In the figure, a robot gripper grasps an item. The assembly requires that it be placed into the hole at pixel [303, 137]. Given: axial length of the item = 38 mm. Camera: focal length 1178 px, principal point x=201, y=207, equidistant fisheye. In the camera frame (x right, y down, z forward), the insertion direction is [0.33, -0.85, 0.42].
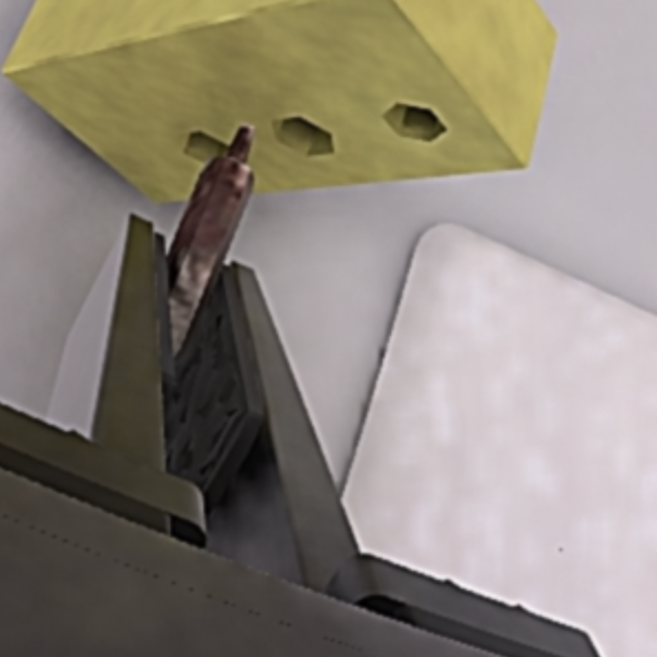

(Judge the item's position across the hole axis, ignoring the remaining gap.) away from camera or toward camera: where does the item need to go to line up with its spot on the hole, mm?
away from camera, 4.6 mm

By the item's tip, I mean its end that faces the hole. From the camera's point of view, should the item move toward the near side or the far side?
Toward the far side.

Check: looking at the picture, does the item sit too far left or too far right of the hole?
Too far left

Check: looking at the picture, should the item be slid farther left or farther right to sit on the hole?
Farther right

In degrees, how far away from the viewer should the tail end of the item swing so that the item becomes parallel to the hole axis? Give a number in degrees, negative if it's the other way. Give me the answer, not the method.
-8.9

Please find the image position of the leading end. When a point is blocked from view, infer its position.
x=248, y=127

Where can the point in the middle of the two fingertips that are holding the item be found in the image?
x=160, y=307

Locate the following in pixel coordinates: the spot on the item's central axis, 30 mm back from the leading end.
x=175, y=306

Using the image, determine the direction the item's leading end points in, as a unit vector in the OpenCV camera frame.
[0.36, -0.89, 0.28]

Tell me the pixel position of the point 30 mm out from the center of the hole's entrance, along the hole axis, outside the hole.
x=244, y=304

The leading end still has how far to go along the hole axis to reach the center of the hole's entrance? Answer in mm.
4.4 mm

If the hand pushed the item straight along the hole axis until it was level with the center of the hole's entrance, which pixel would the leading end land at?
x=256, y=104

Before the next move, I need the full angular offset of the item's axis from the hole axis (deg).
9.0 deg
